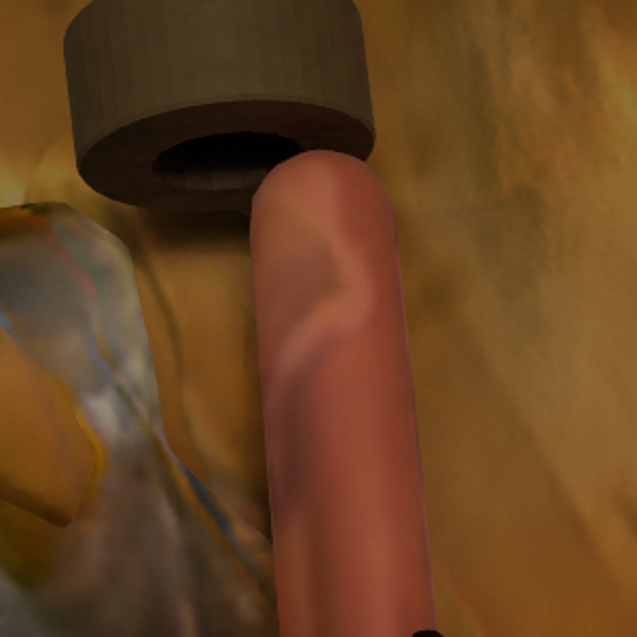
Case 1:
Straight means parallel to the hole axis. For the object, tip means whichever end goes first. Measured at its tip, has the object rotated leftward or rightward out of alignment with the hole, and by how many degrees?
Rightward, 2°
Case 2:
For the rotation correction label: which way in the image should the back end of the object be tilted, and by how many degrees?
Right, 2°
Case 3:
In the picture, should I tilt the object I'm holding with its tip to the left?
Yes
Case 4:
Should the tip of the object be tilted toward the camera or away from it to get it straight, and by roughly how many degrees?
Toward the camera, 8°
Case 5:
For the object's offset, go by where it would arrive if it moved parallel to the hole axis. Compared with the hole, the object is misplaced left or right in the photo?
Right
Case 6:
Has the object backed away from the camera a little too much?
No
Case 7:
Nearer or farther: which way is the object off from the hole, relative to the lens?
Nearer
